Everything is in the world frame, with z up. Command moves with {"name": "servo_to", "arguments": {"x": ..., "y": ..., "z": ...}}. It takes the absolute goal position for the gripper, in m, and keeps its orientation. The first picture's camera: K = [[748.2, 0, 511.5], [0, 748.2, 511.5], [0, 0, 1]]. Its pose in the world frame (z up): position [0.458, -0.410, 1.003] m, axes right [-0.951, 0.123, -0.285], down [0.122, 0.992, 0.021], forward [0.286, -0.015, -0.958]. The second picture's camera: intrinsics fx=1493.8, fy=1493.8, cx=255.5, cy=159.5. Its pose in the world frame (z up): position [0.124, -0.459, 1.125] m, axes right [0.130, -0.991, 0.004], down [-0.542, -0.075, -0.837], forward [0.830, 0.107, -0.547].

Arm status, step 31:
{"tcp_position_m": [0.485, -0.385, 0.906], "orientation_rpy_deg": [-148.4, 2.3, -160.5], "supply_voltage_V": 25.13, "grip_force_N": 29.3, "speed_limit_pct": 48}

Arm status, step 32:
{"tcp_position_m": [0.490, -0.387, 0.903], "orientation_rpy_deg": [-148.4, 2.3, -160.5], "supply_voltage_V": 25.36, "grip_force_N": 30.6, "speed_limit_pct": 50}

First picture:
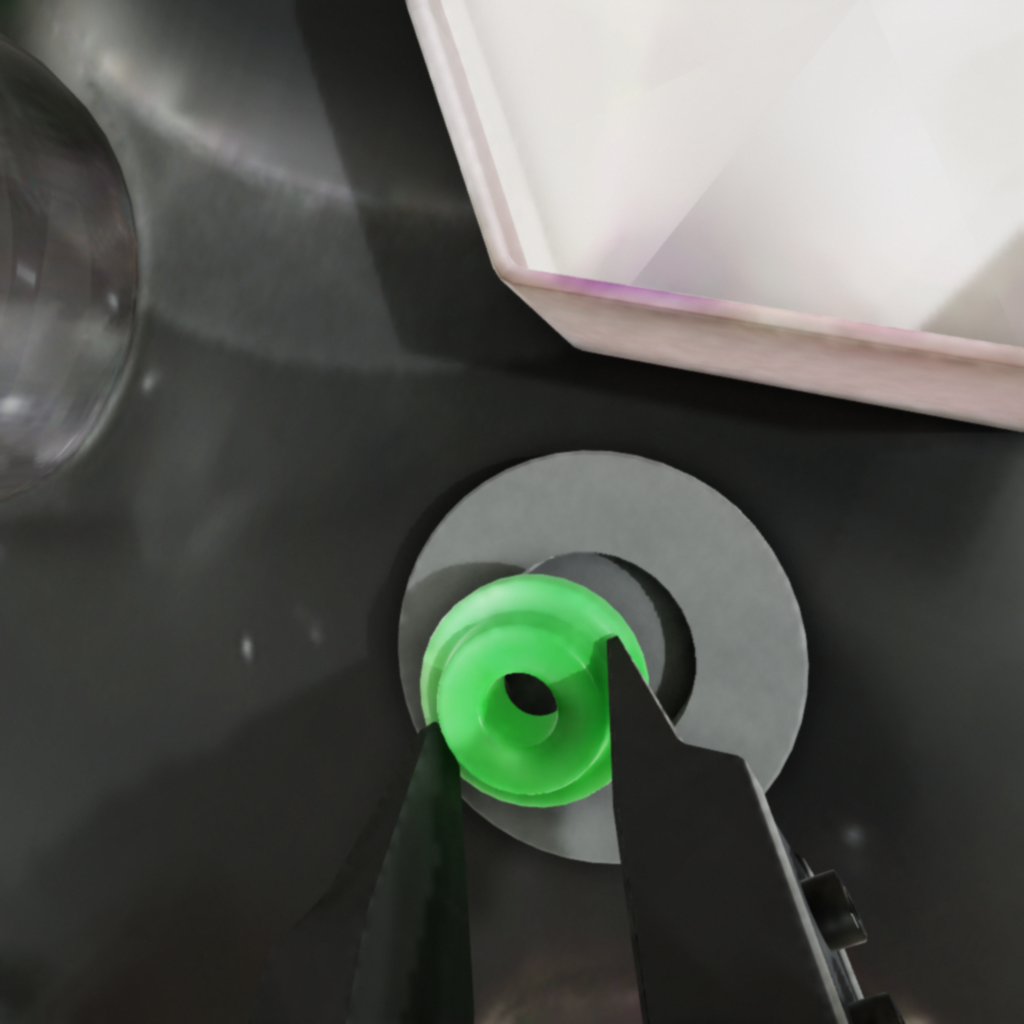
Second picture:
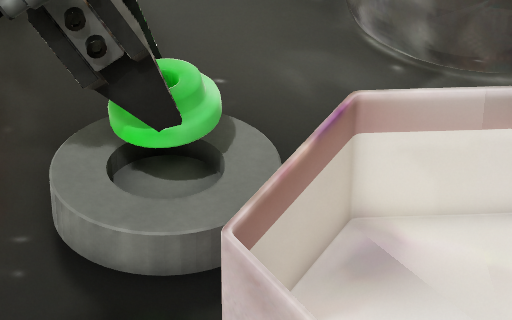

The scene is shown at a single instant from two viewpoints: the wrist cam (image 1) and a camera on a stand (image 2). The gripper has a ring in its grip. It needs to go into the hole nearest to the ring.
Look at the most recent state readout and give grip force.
30.6 N
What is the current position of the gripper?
[0.490, -0.387, 0.903]
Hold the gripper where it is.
{"name": "servo_to", "arguments": {"x": 0.490, "y": -0.387, "z": 0.903}}
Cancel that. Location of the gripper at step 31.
[0.485, -0.385, 0.906]
